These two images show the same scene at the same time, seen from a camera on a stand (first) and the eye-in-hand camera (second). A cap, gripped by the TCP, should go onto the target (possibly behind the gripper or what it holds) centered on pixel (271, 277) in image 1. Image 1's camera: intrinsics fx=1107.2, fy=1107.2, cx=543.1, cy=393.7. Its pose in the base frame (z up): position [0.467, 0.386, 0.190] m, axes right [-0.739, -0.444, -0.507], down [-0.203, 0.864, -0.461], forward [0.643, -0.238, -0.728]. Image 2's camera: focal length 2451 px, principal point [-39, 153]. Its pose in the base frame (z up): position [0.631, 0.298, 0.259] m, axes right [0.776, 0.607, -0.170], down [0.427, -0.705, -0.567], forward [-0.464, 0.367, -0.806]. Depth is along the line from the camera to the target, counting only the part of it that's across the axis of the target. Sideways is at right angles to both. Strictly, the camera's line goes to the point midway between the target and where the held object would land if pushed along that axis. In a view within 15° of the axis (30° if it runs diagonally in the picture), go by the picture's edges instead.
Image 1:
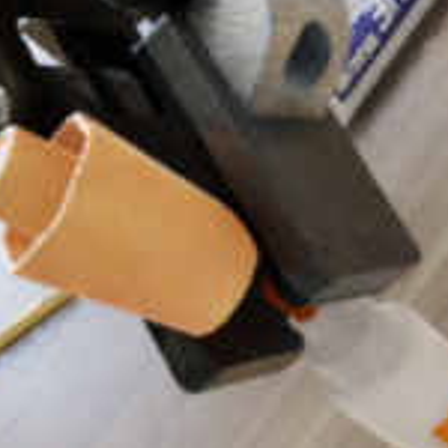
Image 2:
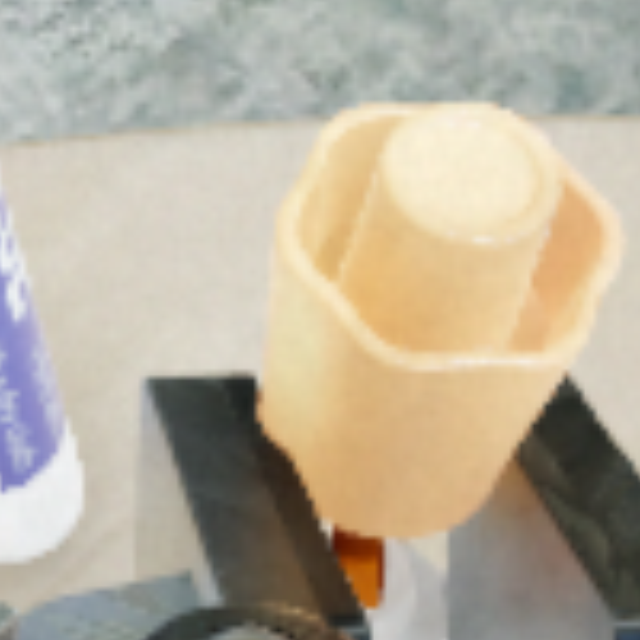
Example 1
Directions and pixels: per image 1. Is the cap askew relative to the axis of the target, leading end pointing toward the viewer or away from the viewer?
toward
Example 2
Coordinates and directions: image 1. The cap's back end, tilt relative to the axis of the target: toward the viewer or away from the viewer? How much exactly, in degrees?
away, 6°
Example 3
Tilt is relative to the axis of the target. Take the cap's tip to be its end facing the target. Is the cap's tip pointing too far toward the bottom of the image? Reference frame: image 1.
No
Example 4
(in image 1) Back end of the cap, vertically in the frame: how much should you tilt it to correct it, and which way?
10°, up
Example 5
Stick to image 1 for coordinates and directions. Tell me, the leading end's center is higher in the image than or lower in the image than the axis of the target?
lower
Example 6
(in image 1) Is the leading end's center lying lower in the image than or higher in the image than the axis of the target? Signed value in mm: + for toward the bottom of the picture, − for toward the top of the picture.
3.8
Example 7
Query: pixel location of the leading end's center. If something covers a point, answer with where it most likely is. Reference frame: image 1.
[221, 277]
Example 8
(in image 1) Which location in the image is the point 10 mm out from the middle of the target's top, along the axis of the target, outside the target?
[215, 232]
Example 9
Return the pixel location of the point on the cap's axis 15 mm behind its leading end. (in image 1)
[108, 222]
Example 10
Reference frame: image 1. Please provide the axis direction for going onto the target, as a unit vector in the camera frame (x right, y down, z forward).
[0.51, 0.46, 0.73]
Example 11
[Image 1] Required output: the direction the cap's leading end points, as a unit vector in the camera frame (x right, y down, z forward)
[0.67, 0.35, 0.65]
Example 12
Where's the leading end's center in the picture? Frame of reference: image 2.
[379, 431]
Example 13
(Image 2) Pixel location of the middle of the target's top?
[356, 529]
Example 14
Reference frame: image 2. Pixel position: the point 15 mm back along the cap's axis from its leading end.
[424, 303]
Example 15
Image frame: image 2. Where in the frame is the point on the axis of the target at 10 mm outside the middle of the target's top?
[349, 458]
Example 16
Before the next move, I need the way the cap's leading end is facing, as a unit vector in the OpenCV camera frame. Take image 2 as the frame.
[-0.04, 0.60, 0.80]
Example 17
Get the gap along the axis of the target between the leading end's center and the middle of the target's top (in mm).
6.4 mm
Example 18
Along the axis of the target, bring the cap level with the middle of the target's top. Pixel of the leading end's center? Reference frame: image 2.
[382, 477]
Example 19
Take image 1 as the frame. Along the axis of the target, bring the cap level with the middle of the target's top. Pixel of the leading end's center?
[258, 304]
